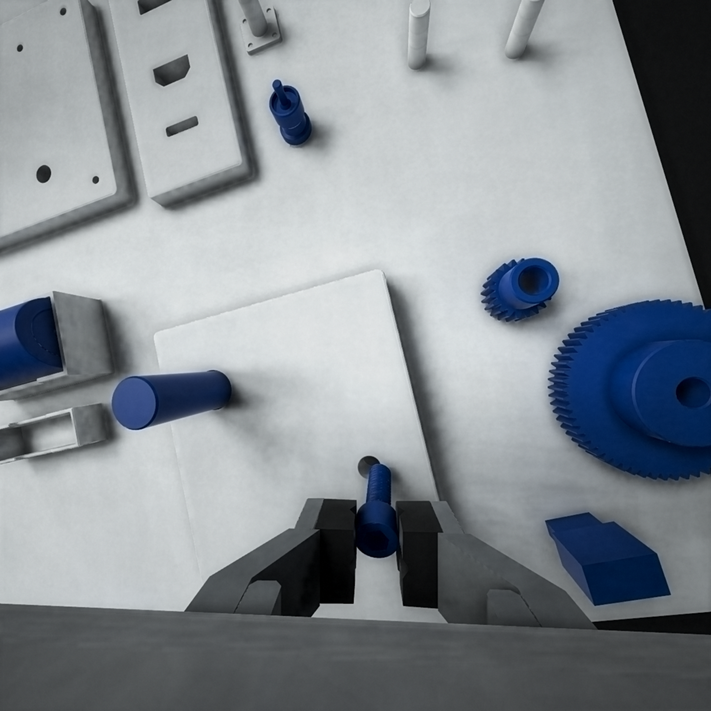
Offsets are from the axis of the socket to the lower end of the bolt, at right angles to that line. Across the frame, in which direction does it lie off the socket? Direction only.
right

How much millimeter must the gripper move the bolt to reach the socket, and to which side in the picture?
4 mm to the left

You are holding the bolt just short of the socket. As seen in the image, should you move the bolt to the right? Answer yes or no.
No

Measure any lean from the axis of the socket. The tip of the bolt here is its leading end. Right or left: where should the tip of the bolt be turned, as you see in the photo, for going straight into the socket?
right

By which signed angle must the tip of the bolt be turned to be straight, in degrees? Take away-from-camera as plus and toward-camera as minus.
+15°

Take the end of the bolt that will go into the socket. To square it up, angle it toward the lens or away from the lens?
Away from the lens
